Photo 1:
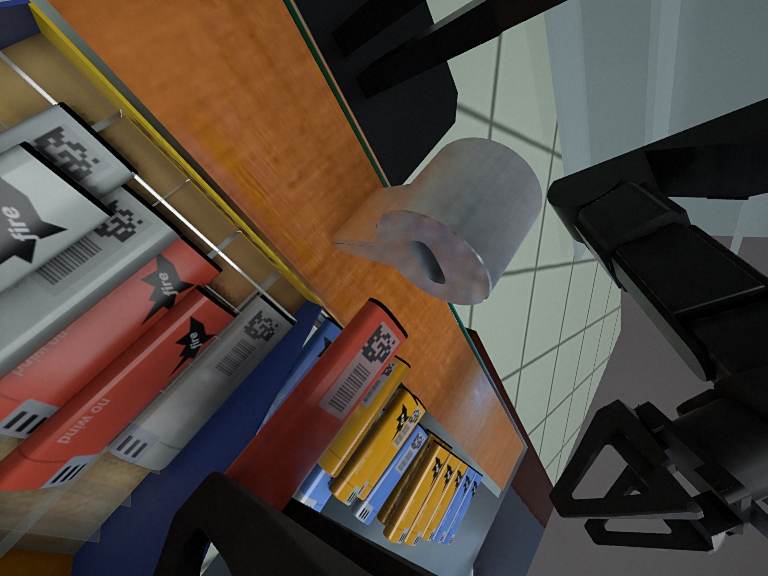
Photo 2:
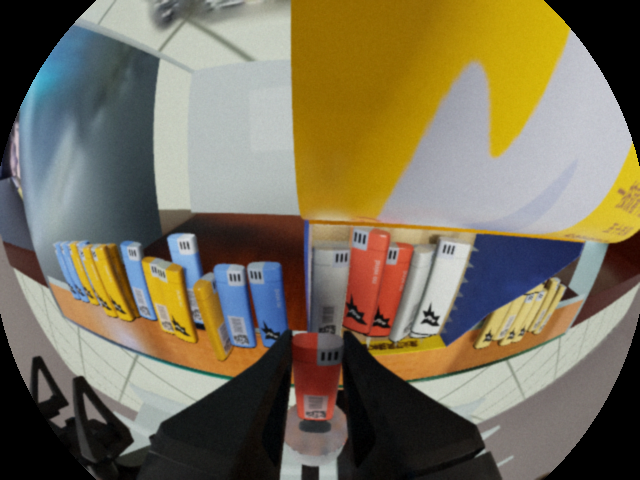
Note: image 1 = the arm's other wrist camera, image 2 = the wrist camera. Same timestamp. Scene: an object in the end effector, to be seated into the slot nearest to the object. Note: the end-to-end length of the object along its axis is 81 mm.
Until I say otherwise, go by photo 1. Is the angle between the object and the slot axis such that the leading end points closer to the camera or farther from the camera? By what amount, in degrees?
Closer, 1.2 degrees
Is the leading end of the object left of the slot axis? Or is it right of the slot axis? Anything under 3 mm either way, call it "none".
none
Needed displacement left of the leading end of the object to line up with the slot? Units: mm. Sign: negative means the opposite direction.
0.8
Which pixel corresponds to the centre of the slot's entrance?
(428, 263)
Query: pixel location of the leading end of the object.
(389, 317)
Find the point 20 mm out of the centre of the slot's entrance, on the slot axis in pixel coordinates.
(400, 299)
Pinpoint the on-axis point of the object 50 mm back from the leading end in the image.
(299, 434)
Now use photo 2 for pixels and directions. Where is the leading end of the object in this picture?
(315, 414)
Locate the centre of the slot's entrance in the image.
(315, 426)
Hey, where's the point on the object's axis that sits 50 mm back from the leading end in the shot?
(316, 377)
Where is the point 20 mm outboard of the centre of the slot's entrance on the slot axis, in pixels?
(315, 417)
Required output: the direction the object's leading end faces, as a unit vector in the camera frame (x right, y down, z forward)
[-0.03, 0.94, 0.35]
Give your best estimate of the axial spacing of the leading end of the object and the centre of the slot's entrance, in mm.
28.8 mm
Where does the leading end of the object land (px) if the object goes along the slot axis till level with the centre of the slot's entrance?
(314, 427)
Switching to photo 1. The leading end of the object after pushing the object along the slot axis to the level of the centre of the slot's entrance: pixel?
(430, 264)
